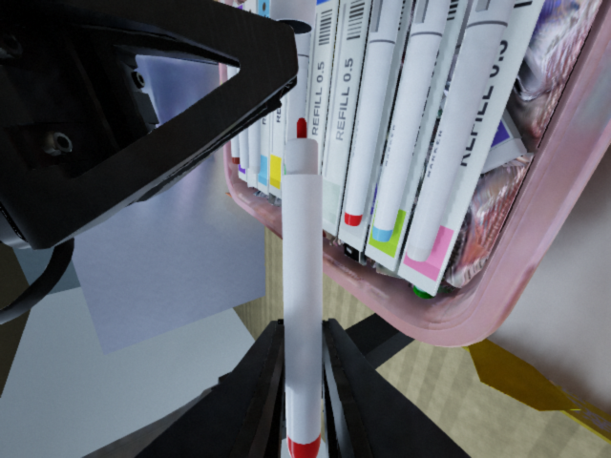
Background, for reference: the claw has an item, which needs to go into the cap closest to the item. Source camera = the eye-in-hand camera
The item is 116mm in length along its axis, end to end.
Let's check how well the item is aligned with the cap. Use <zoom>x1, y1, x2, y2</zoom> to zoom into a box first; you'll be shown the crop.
<zoom>160, 0, 500, 340</zoom>
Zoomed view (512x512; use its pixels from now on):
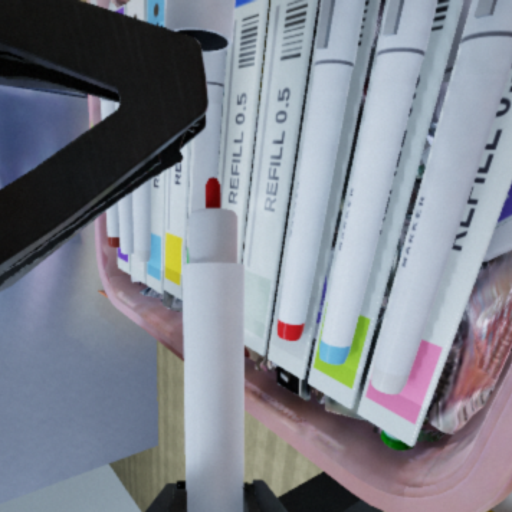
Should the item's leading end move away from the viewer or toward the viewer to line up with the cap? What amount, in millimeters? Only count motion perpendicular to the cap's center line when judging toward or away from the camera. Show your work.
Leading end at (213, 177), cap at (198, 41)
Gap along the axis ≈ 24.1 mm
Pushed straight in, it lands at (220, 35)
Its miss has a component of 7.1 px toward the viewer
Scale that way ≈ 1.91 px/mm
Offset = 7.1 / 1.91 = 3.7 mm
So: 3.7 mm away
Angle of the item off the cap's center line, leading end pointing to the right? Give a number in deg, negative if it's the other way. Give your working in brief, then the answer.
Leading end at (213, 177)
50 mm back along its center line: (214, 411)
If it were straight, that would be at (202, 390)
The difference has a component of 11.1 px to the right
At about 4.19 px/mm, that's 11.1 / 4.19 = 2.6 mm
Its rear end leans asin(2.6 / 50) = 3° that way, so its leading end points to the left
So: -3
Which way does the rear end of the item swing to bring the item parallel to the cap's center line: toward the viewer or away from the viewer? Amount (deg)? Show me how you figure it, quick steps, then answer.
If it were straight, the item would be seen about 88° from end-on
It's seen about 73° from end-on
Its rear end leans 88 - 73 = 15° toward the viewer, so its leading end points away from the viewer
So: 15° away
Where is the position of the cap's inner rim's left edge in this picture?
(168, 38)
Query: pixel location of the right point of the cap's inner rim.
(228, 43)
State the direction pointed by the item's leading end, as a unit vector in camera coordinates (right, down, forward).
[0.00, -0.99, -0.12]
